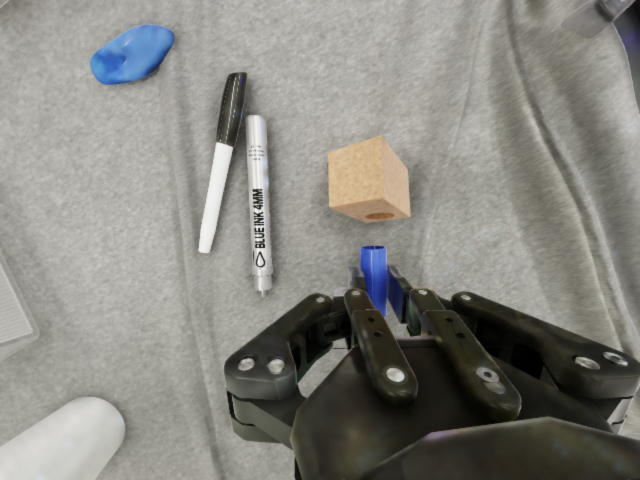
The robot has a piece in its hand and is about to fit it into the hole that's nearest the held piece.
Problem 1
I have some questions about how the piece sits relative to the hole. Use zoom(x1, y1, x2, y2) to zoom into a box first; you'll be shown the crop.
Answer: zoom(300, 180, 470, 350)
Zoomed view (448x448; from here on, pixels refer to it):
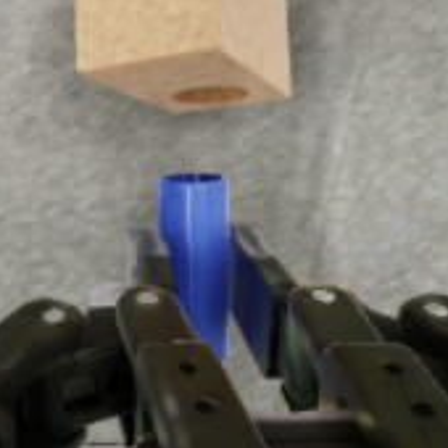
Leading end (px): [192, 177]
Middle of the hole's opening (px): [209, 95]
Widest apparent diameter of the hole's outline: 79 px
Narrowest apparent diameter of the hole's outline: 17 px
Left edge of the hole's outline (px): [169, 97]
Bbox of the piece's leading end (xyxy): [158, 173, 227, 182]
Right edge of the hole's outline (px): [249, 92]
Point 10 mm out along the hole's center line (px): [210, 134]
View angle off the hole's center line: 77°
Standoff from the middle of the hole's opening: 20.4 mm
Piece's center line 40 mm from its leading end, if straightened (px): [198, 340]
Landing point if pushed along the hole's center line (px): [189, 98]
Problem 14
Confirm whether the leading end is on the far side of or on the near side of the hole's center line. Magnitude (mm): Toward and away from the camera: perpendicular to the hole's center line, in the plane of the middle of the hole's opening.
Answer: Unclear from this view: somewhere between 5.0 mm to the near side and 8.0 mm to the far side. A closer look or another angle would help.
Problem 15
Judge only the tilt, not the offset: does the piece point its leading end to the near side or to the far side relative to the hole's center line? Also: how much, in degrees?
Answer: Near side, 14°
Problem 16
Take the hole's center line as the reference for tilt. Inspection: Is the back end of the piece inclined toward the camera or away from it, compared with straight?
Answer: The back end is inclined 14° away from the camera.
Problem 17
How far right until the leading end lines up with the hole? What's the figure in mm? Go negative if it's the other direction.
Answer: +4.8
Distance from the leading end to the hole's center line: 5.4 mm
